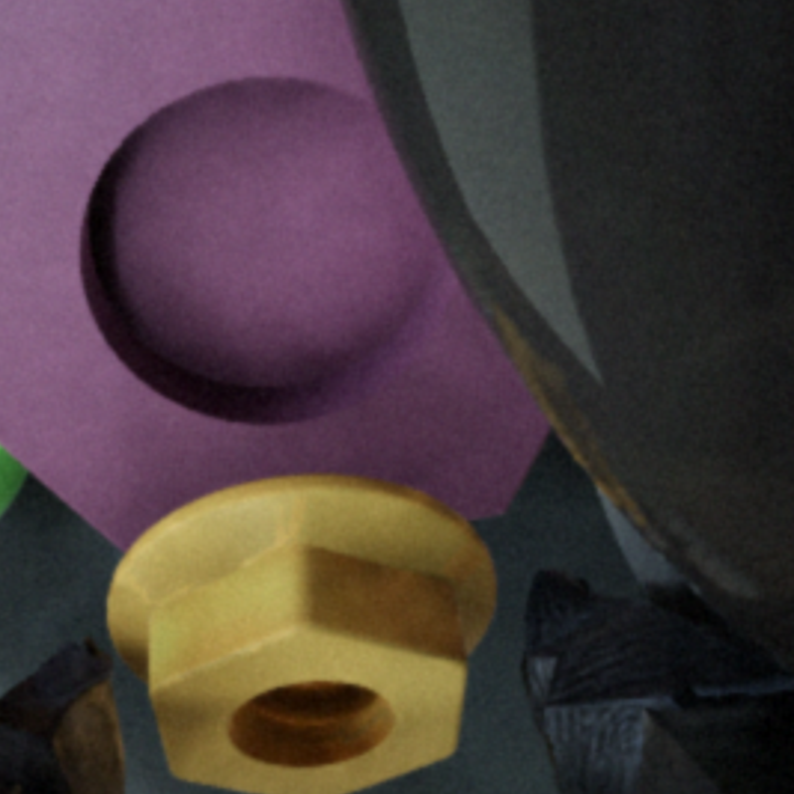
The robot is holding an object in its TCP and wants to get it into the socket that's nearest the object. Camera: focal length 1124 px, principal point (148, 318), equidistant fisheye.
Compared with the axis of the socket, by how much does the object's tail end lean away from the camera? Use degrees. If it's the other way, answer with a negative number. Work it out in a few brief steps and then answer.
Leading end at (302, 604)
10 mm back along its center line: (309, 697)
If it were straight, that would be at (307, 683)
The difference has a component of 16.6 px further from the camera
At about 8.34 px/mm, that's 16.6 / 8.34 = 2.0 mm
Its tail end leans asin(2.0 / 10) = 12° that way, so its leading end points nearer to the camera
Answer: 12
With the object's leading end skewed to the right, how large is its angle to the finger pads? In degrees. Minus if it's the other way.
0
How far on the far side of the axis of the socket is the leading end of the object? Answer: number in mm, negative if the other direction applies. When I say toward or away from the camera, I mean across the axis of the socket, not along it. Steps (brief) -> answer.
Leading end at (302, 604), socket at (269, 262)
Gap along the axis ≈ 22.5 mm
Pushed straight in, it lands at (292, 464)
Its miss has a component of 203.3 px further from the camera
Scale that way ≈ 8.72 px/mm
Offset = 203.3 / 8.72 = 23.3 mm
Answer: 23.3
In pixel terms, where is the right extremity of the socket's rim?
(456, 246)
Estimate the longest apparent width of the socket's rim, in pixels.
377
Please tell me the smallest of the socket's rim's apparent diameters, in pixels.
345
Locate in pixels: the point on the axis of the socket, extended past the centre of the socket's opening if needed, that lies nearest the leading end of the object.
(278, 378)
